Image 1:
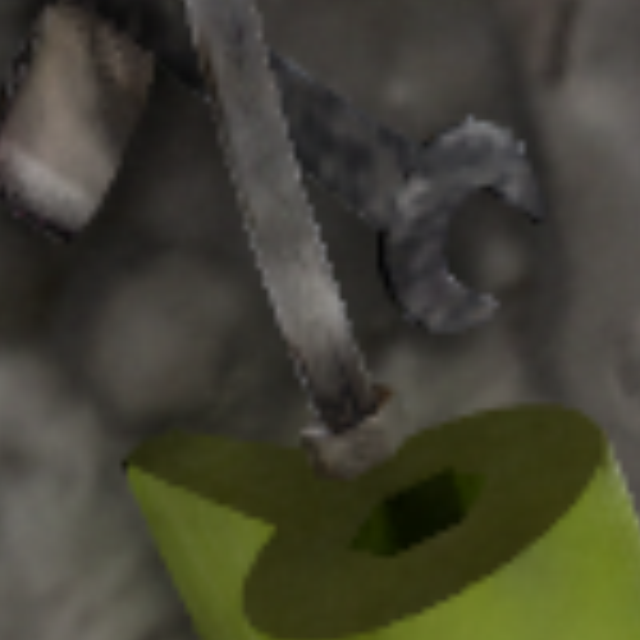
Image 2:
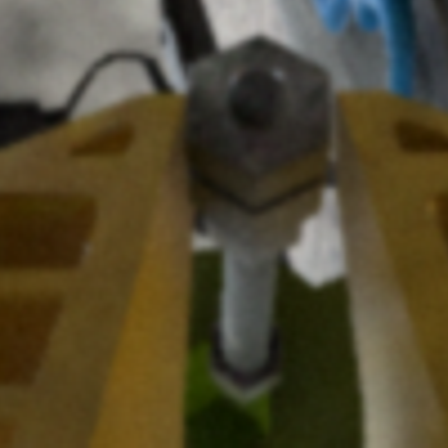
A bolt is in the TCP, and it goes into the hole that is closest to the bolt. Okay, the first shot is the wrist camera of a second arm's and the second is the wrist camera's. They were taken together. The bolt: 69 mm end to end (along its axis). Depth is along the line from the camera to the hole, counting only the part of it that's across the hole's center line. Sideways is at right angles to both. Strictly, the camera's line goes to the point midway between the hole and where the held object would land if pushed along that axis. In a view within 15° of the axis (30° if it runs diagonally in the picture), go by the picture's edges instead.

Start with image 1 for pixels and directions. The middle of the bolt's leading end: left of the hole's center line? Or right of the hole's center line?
Left
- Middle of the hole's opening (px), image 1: (418, 511)
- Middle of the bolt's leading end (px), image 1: (363, 451)
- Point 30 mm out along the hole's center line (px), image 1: (307, 190)
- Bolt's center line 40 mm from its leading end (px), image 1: (221, 12)
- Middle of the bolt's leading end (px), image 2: (245, 357)
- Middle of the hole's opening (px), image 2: (221, 394)
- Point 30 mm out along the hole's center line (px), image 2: (220, 319)
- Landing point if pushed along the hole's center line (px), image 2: (244, 371)
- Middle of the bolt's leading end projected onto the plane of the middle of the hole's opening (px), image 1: (387, 512)
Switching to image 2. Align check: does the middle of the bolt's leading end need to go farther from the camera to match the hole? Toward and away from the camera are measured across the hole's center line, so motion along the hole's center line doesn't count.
No
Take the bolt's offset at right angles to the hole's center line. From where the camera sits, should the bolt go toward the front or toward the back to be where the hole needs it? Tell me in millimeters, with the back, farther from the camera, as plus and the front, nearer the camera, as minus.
-3.0 mm
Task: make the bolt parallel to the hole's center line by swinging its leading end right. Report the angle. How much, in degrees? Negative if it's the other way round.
0.0
